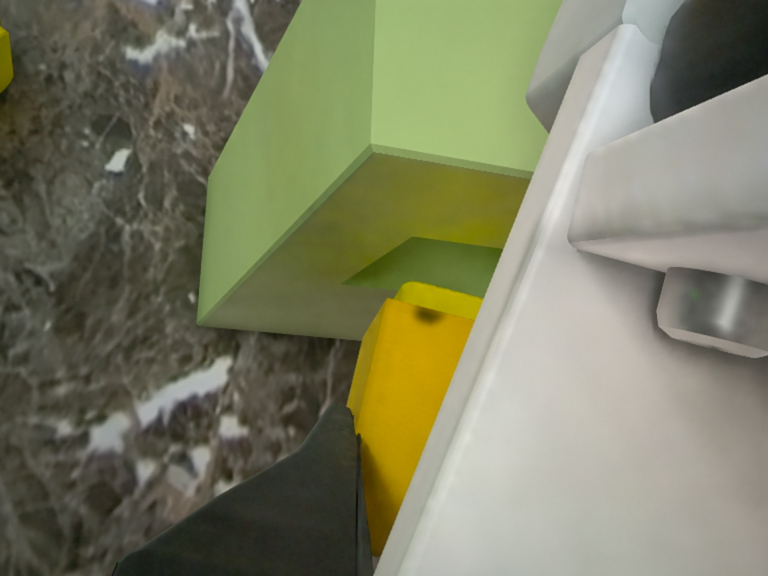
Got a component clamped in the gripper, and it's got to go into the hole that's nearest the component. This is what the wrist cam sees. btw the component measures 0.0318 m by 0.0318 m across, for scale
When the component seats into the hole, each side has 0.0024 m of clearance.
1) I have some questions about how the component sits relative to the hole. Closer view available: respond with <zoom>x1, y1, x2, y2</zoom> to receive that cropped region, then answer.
<zoom>300, 30, 760, 490</zoom>
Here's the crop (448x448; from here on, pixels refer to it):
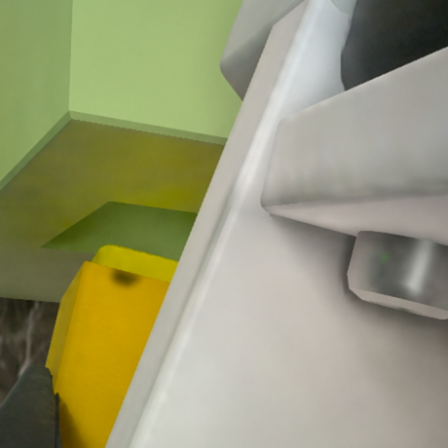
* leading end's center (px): (161, 278)
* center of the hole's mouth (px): (162, 238)
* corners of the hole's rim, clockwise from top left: (39, 247), (109, 200), (302, 227), (201, 266)
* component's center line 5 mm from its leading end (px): (156, 304)
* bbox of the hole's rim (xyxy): [39, 200, 302, 266]
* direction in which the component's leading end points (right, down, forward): [0.22, -0.94, 0.27]
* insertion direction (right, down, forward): [0.03, -0.97, 0.22]
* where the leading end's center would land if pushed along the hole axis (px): (162, 235)
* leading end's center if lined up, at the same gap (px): (161, 281)
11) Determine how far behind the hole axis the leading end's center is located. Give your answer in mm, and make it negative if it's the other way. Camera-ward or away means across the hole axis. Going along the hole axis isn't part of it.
-2.4
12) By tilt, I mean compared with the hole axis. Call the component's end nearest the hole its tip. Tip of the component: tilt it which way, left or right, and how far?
11° to the left
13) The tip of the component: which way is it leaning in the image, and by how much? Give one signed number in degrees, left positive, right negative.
-11°
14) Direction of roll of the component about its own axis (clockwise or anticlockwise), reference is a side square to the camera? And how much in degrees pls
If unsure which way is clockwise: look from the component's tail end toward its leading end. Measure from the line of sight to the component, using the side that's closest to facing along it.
11 degrees clockwise
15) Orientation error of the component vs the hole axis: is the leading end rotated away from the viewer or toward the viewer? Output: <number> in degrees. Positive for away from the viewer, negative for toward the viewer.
4
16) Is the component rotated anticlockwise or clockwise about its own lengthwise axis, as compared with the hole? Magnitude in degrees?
13 degrees anticlockwise
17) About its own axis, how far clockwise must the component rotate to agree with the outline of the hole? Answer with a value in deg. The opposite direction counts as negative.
13
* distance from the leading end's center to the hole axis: 2.4 mm
